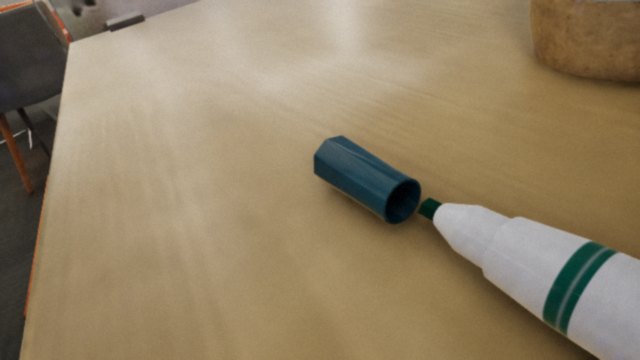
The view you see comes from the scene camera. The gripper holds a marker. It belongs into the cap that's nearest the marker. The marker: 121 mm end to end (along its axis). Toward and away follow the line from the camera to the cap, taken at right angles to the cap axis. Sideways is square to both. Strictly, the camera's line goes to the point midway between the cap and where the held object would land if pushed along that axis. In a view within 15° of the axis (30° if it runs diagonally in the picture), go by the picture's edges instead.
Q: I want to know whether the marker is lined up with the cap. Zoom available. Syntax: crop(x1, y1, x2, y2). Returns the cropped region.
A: crop(350, 110, 510, 270)
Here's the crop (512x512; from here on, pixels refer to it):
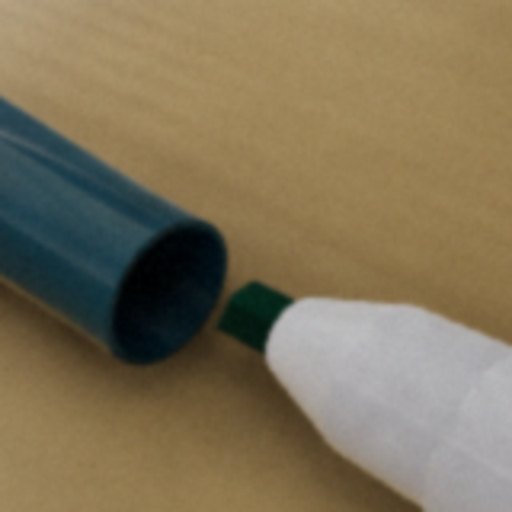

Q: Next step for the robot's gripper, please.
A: Tilt the marker's tail end 2 degrees toward the bottom of the picture and 2 degrees away from the viewer, pivoting on its leading end. Then push it straight in.
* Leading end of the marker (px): [223, 305]
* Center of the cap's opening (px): [169, 294]
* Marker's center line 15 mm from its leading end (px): [375, 387]
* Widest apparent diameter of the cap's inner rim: 148 px
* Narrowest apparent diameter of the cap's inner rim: 88 px
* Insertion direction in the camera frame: [-0.54, -0.40, 0.74]
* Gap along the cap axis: 6.2 mm
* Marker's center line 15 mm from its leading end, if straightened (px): [374, 397]
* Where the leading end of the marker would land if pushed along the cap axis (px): [170, 273]
